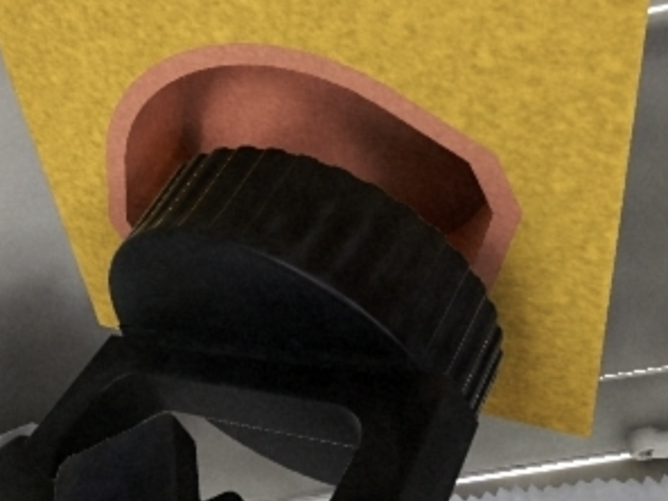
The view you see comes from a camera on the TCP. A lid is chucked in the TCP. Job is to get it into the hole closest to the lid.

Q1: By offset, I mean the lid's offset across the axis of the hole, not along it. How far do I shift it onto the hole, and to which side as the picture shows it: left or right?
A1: 10.8 mm to the left
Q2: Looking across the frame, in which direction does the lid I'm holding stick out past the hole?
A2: To the right.
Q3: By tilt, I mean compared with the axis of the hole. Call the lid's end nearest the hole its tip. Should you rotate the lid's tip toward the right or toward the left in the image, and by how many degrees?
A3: Toward the left, 6°
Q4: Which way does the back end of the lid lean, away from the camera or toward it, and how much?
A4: Away from the camera, 7 degrees.
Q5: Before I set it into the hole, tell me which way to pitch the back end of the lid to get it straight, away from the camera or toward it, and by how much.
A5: Toward the camera by 7°
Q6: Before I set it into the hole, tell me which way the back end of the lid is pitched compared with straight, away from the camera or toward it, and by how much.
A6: Away from the camera by 7°
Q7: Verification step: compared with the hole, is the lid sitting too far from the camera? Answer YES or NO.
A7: YES
